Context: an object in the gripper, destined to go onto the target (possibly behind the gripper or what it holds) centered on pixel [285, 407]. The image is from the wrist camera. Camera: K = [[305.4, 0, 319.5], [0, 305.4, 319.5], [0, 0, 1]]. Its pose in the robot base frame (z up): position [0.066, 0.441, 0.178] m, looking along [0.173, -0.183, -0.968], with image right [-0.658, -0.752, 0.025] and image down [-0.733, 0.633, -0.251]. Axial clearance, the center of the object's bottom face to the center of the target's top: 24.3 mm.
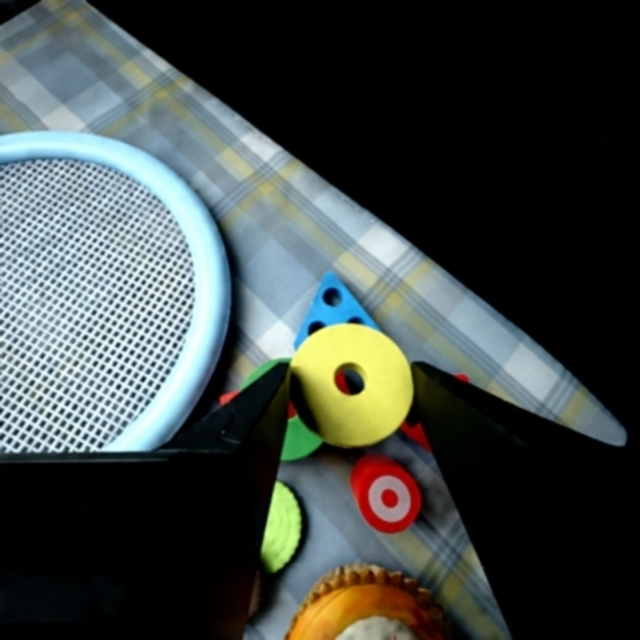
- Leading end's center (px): [348, 384]
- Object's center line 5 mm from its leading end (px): [350, 380]
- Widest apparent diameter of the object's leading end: 120 px
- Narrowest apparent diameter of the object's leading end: 114 px
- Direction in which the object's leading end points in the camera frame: [-0.02, 0.48, 0.88]
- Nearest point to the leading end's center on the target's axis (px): [280, 408]
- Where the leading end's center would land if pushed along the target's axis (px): [342, 387]

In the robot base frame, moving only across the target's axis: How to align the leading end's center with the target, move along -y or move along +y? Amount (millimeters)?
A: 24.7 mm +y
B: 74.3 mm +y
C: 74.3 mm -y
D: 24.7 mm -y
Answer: A

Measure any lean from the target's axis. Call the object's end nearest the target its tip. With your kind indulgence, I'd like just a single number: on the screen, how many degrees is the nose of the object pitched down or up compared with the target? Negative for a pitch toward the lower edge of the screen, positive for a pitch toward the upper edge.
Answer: -14°

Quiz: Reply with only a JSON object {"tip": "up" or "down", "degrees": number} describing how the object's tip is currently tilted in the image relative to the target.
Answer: {"tip": "down", "degrees": 14}

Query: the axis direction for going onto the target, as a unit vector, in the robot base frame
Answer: [0.00, 0.00, -1.00]

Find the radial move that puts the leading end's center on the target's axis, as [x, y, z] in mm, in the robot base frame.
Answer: [10.3, 24.7, 0.0]

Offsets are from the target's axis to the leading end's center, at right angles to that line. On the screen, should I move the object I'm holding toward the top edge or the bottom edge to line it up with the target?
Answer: bottom
